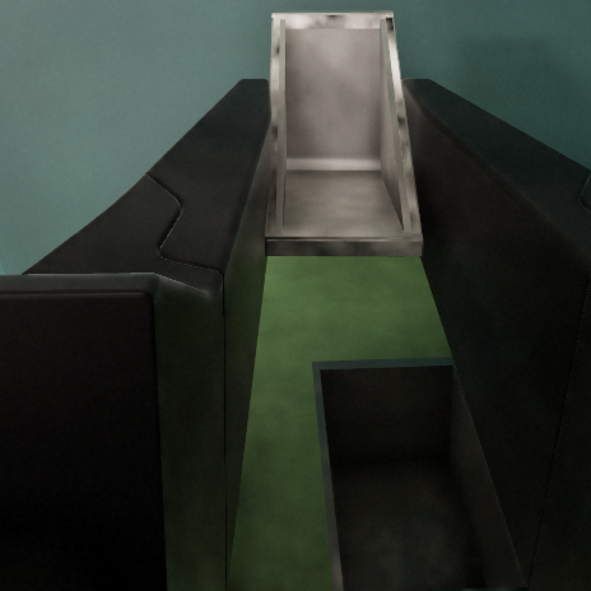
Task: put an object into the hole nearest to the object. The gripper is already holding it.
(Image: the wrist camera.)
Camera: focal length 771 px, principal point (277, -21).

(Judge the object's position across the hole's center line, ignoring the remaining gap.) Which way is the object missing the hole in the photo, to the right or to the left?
It's missing it to the left.
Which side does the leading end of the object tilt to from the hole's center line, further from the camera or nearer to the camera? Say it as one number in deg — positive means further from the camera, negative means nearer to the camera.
-12
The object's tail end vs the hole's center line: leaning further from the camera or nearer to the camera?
Further
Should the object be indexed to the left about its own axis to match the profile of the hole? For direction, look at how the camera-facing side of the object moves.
No
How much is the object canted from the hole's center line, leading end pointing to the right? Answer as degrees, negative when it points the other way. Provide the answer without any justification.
+1
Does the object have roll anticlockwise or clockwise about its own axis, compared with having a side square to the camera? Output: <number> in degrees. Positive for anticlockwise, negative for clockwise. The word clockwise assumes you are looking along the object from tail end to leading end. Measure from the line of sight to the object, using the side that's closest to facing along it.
+3
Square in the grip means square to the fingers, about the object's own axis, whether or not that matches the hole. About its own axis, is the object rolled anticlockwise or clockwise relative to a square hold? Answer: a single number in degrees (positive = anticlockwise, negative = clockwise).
-4
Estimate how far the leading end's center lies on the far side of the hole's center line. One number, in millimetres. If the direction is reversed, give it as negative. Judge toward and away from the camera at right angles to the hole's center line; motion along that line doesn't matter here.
+15
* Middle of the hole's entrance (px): (407, 460)
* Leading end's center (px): (337, 217)
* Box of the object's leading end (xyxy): [264, 185, 423, 261]
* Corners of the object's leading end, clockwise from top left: (273, 185), (391, 185), (423, 261), (264, 260)
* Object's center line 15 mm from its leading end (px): (337, 108)
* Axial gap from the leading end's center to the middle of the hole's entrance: 24 mm
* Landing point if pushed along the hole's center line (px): (337, 368)
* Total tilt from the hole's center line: 12 deg
